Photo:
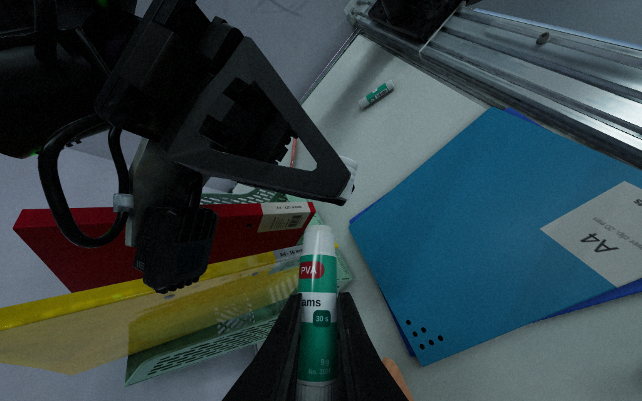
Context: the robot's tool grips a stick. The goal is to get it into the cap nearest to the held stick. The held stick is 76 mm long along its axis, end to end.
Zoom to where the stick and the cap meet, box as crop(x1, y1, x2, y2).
crop(200, 120, 430, 350)
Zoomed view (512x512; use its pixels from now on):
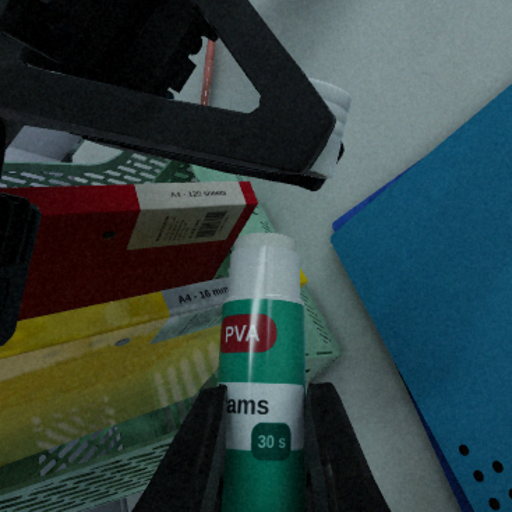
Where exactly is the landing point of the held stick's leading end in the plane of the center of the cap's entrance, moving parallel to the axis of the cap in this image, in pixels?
(283, 169)
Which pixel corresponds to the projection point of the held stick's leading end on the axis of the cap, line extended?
(273, 246)
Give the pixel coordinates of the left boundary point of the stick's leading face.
(234, 240)
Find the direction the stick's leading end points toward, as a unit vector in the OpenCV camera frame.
[0.02, -0.89, 0.45]
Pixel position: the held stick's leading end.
(265, 241)
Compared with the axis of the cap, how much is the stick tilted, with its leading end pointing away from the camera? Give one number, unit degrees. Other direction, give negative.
24
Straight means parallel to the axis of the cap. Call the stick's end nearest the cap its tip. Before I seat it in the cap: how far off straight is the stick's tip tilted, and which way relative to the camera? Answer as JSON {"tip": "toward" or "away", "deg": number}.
{"tip": "away", "deg": 24}
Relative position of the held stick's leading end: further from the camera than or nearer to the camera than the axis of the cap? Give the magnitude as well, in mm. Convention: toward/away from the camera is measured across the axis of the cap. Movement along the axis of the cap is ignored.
Unclear from this view: somewhere between 2 mm nearer and 14 mm further. I'd look again from closer, or from another side.
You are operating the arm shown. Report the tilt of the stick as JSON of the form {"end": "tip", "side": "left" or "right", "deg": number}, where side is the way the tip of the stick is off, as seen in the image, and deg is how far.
{"end": "tip", "side": "left", "deg": 12}
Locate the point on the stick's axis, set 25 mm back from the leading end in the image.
(262, 346)
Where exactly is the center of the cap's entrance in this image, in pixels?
(292, 169)
